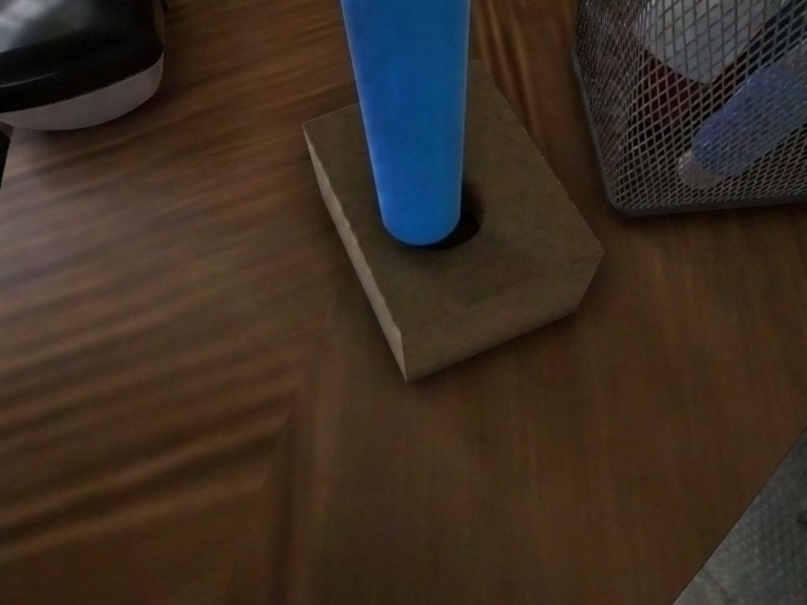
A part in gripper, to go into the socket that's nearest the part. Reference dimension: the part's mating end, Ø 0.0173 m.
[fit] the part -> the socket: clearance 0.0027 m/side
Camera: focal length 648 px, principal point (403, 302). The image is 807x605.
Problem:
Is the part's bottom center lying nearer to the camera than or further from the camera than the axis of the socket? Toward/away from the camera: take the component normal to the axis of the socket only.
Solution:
nearer
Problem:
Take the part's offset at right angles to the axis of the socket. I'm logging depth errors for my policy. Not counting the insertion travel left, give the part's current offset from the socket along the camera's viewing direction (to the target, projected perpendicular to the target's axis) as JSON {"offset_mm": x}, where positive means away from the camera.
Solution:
{"offset_mm": -4}
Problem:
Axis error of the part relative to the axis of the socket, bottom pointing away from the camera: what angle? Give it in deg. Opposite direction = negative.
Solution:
0.2
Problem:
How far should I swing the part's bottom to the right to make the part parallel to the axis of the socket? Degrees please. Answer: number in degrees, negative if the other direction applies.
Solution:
-0.9
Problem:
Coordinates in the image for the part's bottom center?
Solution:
(420, 211)
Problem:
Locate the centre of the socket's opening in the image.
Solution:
(435, 205)
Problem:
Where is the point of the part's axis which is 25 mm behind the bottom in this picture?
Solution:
(415, 137)
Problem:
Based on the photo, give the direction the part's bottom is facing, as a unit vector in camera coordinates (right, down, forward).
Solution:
[0.06, 0.41, 0.91]
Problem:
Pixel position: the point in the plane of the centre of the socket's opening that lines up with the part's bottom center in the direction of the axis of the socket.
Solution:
(421, 221)
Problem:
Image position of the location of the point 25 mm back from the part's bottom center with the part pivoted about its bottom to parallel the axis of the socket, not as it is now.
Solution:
(417, 137)
